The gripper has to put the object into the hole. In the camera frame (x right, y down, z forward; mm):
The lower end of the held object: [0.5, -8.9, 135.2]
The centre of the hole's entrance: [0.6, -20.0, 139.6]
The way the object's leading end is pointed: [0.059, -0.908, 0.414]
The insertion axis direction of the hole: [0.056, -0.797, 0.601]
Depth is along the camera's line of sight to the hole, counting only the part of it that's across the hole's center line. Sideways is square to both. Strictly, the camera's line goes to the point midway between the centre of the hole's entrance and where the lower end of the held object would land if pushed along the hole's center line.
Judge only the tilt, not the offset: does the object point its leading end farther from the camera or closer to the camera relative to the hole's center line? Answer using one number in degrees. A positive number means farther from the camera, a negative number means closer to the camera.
-12
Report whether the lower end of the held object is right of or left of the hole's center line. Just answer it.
Right
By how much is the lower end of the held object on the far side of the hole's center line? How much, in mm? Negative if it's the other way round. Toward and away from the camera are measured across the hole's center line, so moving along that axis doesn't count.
+3.1
